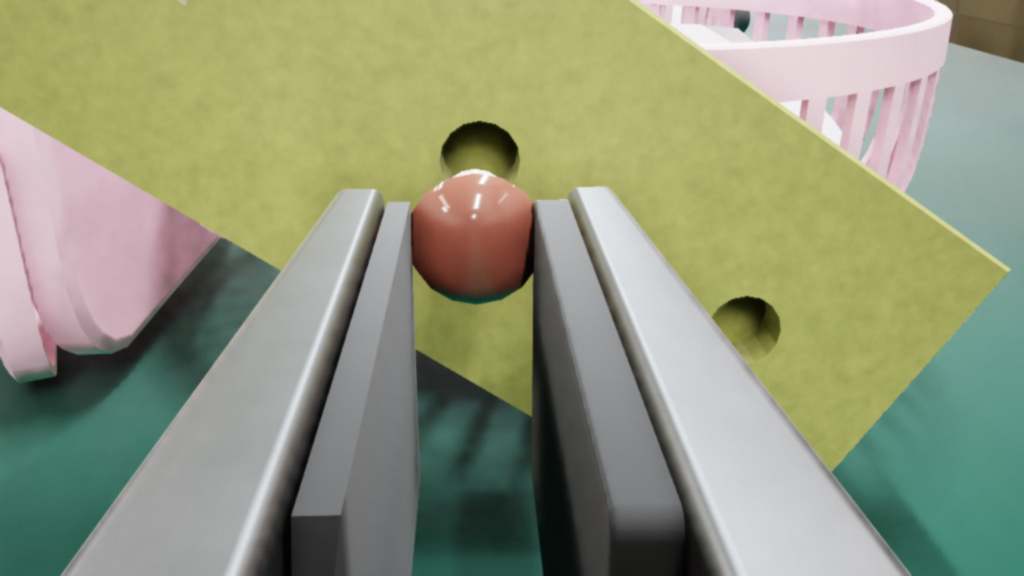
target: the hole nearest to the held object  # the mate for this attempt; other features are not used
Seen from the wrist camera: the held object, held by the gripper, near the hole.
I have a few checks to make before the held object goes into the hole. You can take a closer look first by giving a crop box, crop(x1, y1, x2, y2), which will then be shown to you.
crop(330, 0, 600, 270)
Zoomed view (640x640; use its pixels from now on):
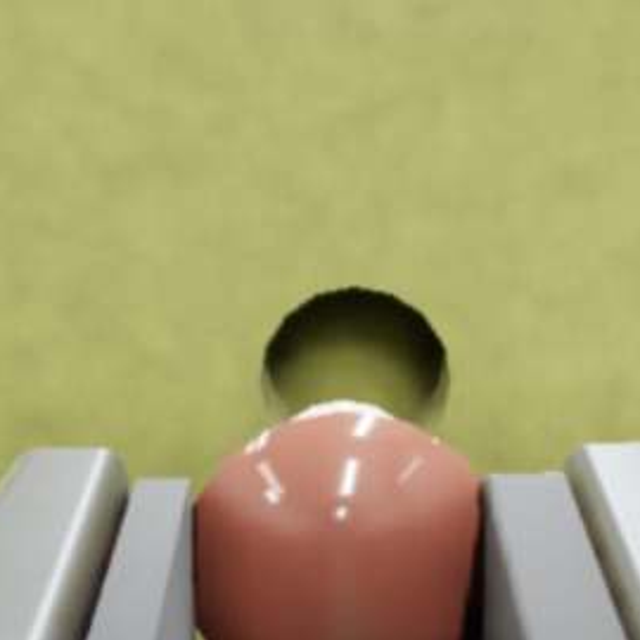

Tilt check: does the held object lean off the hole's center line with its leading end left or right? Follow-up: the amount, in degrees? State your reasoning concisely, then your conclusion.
Leading end at (344, 478)
10 mm back along its center line: (346, 577)
If it were straight, that would be at (344, 551)
The difference has a component of 1.6 px right
At about 26.59 px/mm, that's 1.6 / 26.59 = 0.1 mm
Its back end leans asin(0.1 / 10) = 1° that way, so its leading end points left
So: 1° left

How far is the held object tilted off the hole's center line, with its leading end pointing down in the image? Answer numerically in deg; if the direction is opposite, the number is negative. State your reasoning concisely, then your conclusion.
Leading end at (344, 478)
10 mm back along its center line: (346, 577)
If it were straight, that would be at (344, 551)
The difference has a component of 26.3 px down in the image
At about 25.3 px/mm, that's 26.3 / 25.3 = 1.0 mm
Its back end leans asin(1.0 / 10) = 6° that way, so its leading end points up in the image
So: -6

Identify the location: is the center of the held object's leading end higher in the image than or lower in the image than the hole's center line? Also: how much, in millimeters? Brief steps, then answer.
Leading end at (344, 478), hole at (355, 381)
Gap along the axis ≈ 28.0 mm
Pushed straight in, it lands at (344, 331)
Its miss has a component of 50.2 px up in the image
Scale that way ≈ 18.6 px/mm
Offset = 50.2 / 18.6 = 2.7 mm
So: 2.7 mm higher

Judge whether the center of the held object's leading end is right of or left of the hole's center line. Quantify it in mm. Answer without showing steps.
0.5 mm left

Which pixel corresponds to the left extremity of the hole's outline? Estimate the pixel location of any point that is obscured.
(259, 382)

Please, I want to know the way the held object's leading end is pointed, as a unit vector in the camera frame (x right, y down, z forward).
[-0.04, -0.45, 0.89]

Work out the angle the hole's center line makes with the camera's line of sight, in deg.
14

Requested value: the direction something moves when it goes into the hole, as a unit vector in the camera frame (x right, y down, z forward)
[-0.03, -0.36, 0.93]
